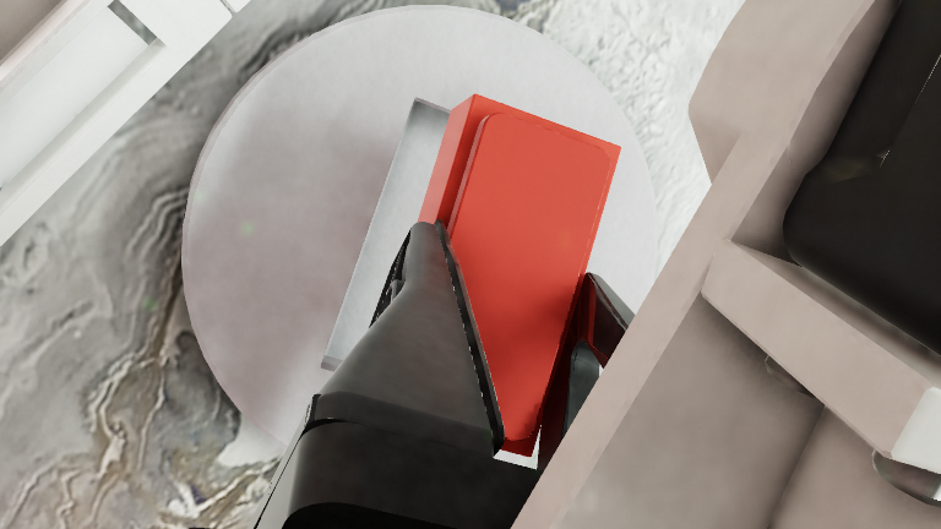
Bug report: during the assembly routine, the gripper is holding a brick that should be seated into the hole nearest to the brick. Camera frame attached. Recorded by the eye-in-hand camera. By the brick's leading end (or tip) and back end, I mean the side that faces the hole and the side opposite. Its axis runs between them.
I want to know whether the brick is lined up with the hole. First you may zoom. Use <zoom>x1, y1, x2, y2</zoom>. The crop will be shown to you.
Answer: <zoom>190, 9, 710, 529</zoom>
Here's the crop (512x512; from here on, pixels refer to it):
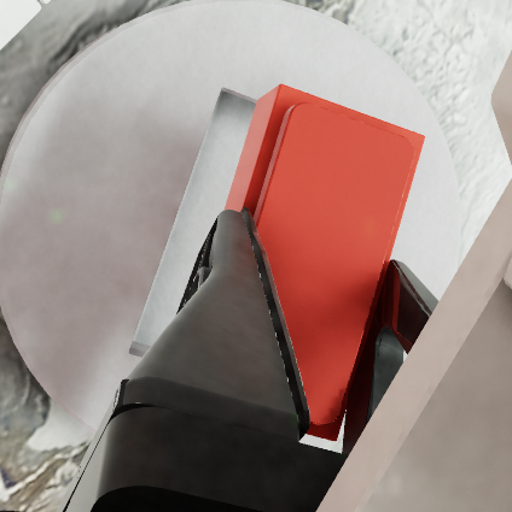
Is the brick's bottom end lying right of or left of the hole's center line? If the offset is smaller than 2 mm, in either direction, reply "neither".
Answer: neither
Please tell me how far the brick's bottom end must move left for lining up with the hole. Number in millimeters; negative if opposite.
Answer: 1.6
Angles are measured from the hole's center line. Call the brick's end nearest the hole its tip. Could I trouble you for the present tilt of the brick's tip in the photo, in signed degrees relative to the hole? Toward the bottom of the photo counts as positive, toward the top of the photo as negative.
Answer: +10°
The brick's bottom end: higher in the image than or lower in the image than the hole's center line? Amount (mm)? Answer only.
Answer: Higher, 1.4 mm
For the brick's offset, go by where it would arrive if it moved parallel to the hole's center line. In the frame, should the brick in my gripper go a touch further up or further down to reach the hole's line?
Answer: down
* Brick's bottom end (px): [284, 262]
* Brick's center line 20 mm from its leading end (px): [310, 264]
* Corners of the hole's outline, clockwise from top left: [222, 86], [355, 137], [263, 390], [127, 353]
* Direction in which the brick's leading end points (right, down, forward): [-0.24, -0.01, 0.97]
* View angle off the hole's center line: 17°
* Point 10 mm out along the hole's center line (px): [253, 251]
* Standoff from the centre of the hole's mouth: 30.6 mm
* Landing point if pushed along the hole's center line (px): [249, 238]
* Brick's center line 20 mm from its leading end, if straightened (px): [312, 282]
